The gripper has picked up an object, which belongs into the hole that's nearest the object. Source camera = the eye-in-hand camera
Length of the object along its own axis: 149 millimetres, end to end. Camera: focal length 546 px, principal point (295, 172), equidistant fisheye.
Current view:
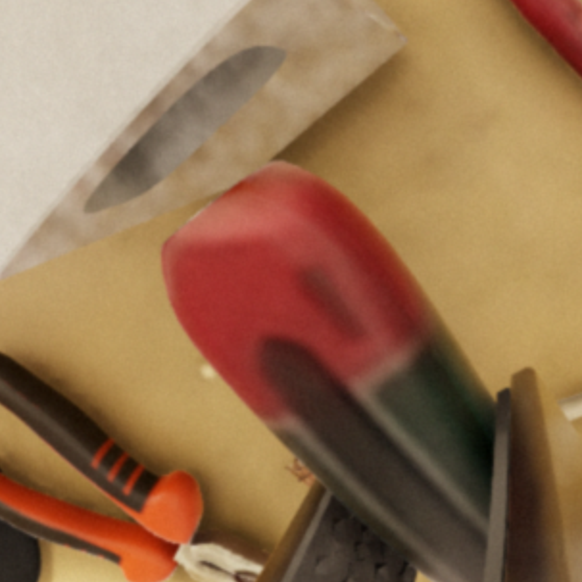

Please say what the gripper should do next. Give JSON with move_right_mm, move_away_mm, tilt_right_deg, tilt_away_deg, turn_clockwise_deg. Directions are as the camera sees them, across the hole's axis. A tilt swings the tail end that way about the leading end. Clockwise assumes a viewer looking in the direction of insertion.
{"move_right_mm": 1.8, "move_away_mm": -3.2, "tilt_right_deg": 0, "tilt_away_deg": -5, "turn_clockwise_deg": 0}
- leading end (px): (216, 201)
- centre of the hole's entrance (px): (183, 134)
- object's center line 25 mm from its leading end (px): (327, 341)
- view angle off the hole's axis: 75°
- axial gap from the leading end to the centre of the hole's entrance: 9.5 mm
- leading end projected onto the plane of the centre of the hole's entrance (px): (175, 147)
